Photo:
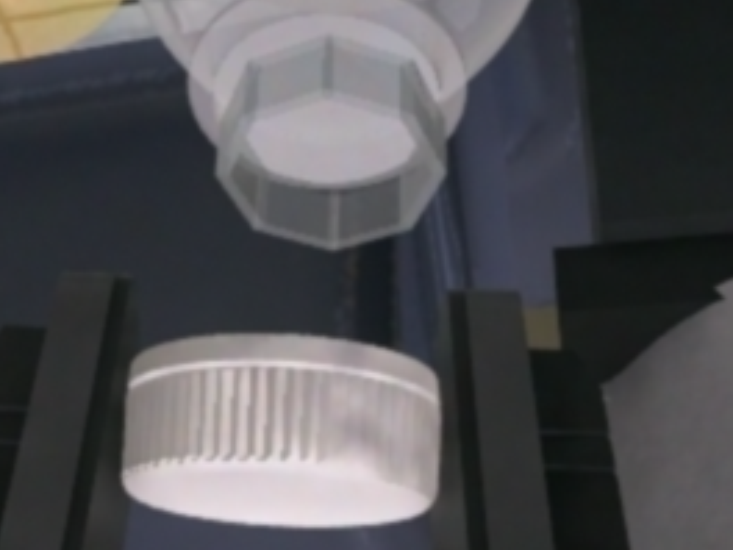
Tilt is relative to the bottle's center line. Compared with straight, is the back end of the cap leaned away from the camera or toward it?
Away from the camera

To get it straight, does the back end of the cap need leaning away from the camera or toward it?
Toward the camera

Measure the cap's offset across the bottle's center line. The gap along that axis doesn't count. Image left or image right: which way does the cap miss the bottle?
Image left

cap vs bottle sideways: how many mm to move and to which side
3.7 mm, right

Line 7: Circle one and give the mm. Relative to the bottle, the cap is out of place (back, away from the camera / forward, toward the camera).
Forward, toward the camera, 1.8 mm

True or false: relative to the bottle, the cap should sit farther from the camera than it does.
True
